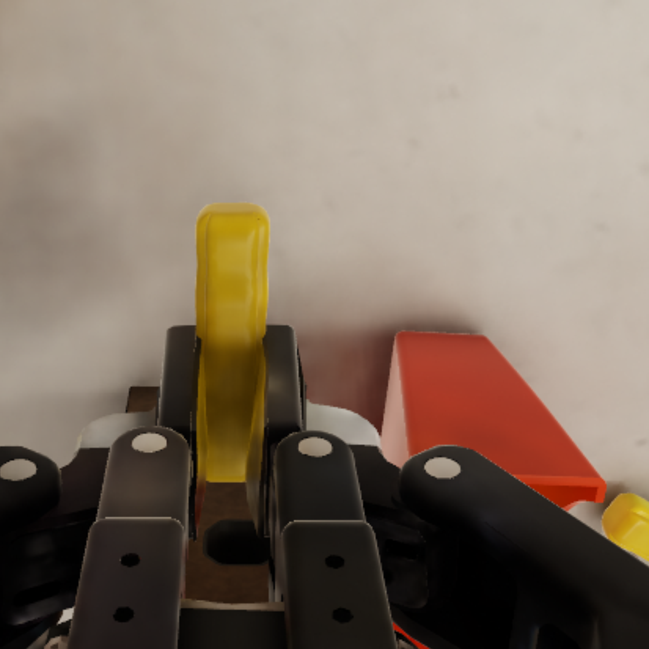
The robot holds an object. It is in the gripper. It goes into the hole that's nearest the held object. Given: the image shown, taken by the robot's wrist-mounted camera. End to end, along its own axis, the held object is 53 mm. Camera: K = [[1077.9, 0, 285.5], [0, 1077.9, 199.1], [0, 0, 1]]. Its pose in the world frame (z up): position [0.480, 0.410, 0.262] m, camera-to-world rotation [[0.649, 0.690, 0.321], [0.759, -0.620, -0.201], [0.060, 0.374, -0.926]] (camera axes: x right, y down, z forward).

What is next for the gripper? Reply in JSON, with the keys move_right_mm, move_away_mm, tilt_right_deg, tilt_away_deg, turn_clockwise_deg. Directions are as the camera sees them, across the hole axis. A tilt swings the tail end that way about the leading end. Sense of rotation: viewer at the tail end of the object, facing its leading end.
{"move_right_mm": 3.1, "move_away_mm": -0.3, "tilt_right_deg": 1, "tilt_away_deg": -6, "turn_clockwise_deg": 0}
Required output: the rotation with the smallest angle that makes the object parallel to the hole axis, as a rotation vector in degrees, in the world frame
[4, 4, -1]
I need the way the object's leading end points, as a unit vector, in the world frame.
[0.73, -0.67, 0.10]
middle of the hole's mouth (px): (241, 542)
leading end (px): (227, 471)
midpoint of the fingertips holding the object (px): (228, 373)
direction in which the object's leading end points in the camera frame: [-0.03, 0.96, 0.28]
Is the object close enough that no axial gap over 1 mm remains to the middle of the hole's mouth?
no
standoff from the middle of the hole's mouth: 16 mm
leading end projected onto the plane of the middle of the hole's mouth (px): (225, 540)
